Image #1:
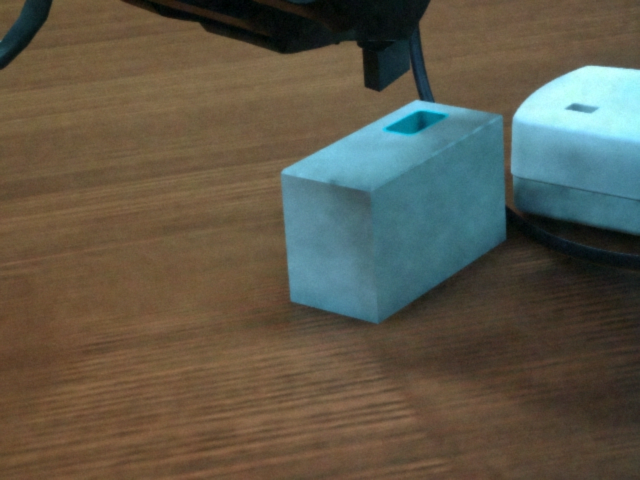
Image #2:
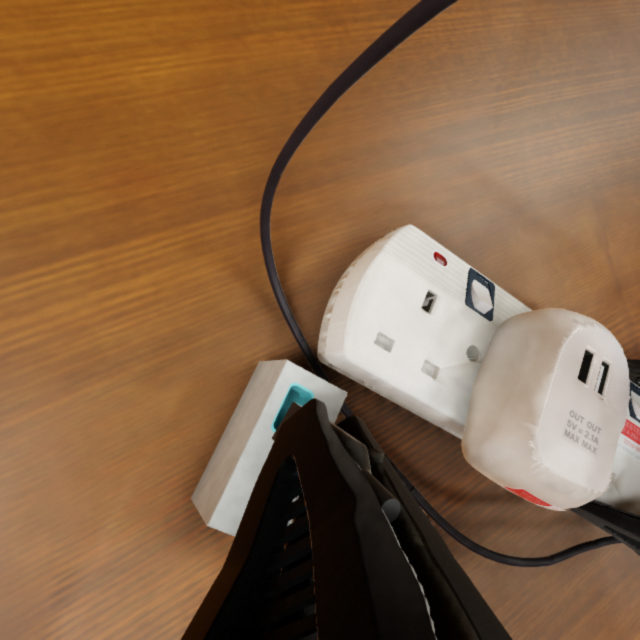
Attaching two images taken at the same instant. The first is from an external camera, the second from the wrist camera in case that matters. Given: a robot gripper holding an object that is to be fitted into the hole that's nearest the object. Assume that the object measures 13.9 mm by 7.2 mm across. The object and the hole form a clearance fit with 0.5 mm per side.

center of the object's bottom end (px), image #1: x=387, y=77
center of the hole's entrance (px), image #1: x=415, y=122
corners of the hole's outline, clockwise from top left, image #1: x=382, y=129, x=419, y=110, x=448, y=115, x=412, y=135
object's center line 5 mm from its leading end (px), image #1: x=386, y=58
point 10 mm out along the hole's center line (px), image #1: x=413, y=81
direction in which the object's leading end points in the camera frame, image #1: [0.07, 0.81, 0.58]
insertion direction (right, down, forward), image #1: [0.07, 0.92, 0.39]
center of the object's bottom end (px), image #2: x=288, y=422
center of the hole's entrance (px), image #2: x=293, y=411
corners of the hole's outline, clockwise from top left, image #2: x=292, y=383, x=313, y=394, x=293, y=438, x=271, y=427
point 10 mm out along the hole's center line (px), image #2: x=305, y=413
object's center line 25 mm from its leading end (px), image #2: x=327, y=456
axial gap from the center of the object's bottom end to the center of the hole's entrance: 11.5 mm
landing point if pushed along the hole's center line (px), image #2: x=275, y=419
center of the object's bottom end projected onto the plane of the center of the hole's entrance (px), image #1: x=390, y=125
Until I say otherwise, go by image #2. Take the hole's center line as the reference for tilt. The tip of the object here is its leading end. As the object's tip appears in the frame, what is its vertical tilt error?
Tip tilted up
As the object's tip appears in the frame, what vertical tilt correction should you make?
Tip tilted down
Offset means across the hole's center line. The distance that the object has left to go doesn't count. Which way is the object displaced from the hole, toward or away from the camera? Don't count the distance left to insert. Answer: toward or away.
toward
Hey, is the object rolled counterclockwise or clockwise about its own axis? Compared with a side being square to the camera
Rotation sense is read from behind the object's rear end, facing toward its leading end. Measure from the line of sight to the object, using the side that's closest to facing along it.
counterclockwise
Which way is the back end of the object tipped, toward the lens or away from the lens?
Away from the lens
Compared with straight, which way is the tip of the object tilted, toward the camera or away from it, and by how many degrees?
Toward the camera, 5°
